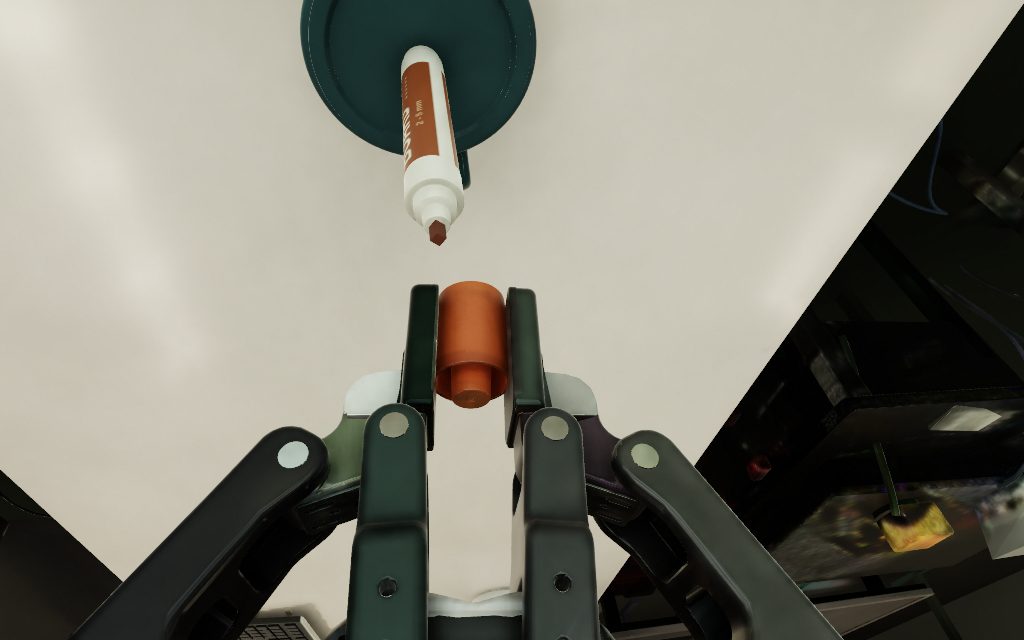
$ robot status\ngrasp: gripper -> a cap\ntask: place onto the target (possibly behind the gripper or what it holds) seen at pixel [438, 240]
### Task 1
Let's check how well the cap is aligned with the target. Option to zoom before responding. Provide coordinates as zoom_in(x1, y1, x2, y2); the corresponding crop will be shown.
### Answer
zoom_in(310, 200, 560, 450)
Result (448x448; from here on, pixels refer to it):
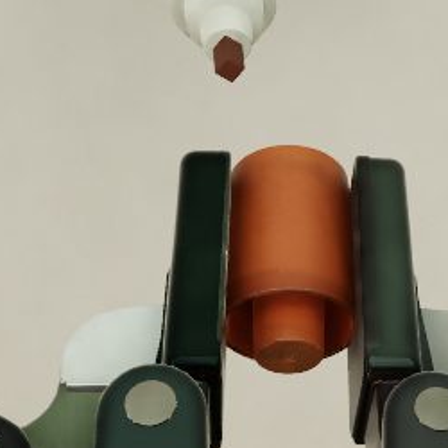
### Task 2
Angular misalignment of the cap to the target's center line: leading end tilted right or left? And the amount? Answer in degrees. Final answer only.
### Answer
Right, 6°
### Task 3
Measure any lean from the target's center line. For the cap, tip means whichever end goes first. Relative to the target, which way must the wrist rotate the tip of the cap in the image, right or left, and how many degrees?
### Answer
Left, 6 degrees
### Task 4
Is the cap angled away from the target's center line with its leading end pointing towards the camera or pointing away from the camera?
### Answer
Towards
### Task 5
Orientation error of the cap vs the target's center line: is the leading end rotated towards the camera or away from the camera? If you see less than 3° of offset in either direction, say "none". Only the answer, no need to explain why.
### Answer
Towards
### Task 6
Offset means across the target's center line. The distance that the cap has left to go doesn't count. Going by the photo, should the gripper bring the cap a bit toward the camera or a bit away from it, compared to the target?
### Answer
A bit toward the camera, 9.2 mm.
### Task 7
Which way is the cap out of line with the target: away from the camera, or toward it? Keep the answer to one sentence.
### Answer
It is out of line away from the camera.
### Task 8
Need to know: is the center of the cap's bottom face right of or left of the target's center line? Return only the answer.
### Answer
Right
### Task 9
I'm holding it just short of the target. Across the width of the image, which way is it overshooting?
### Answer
To the right.
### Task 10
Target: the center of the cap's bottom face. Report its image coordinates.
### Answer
[288, 183]
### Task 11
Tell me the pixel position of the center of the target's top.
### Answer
[229, 71]
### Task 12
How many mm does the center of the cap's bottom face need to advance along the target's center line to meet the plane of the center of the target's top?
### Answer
16.5 mm
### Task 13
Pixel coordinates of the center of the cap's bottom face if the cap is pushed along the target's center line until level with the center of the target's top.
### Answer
[278, 111]
